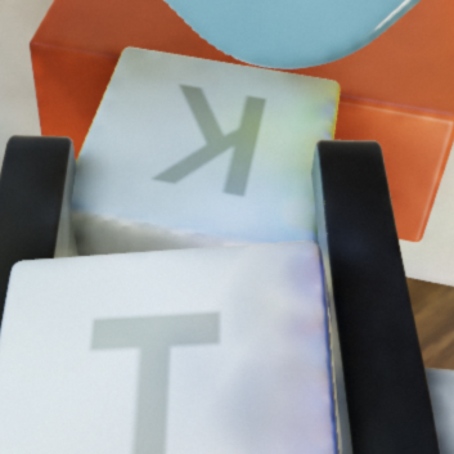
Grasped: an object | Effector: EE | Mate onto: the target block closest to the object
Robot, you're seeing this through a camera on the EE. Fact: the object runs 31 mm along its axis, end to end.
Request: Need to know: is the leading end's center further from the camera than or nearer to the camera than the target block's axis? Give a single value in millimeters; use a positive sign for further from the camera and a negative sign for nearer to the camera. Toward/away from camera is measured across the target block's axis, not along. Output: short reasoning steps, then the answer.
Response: Leading end at (189, 315), target block at (182, 305)
Gap along the axis ≈ 7.6 mm
Pushed straight on, it lands at (205, 255)
Its miss has a component of 54.9 px nearer to the camera
Scale that way ≈ 4.81 px/mm
Offset = 54.9 / 4.81 = 11.4 mm
=> -11.4

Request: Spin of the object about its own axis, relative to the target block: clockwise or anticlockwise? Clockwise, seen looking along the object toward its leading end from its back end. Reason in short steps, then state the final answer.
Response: Across its leading end, its midline runs from (55, 322) to (332, 307)
Matched to the target block, that would run from (49, 311) to (331, 319)
So it's rolled about 11° anticlockwise
=> Anticlockwise

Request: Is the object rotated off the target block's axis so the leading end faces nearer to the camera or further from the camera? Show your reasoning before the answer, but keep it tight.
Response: If it were straight, the object would be seen about 60° from end-on
It's seen about 65° from end-on
Its back end leans 65 - 60 = 5° further from the camera, so its leading end points nearer to the camera
=> Nearer

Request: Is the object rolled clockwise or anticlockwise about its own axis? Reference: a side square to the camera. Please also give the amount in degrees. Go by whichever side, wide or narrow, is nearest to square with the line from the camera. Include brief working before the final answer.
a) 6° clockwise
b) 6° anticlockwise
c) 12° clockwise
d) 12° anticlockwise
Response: Across its leading end, its midline runs from (55, 322) to (332, 307)
Square to the camera, that would run from (49, 309) to (331, 320)
So it's rolled about 12° anticlockwise
=> d

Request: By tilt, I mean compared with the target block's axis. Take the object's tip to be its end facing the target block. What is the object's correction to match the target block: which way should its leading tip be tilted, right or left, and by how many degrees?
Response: Right, 12 degrees

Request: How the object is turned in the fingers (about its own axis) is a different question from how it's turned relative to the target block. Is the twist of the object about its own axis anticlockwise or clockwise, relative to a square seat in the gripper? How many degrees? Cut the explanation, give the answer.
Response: Anticlockwise, 10°
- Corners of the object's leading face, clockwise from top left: (8, 255), (320, 234), (341, 365), (92, 375)
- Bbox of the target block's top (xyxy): [53, 205, 318, 392]
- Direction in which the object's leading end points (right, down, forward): [0.03, -0.75, 0.67]
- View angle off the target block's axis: 59°
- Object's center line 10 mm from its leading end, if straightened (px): (166, 405)
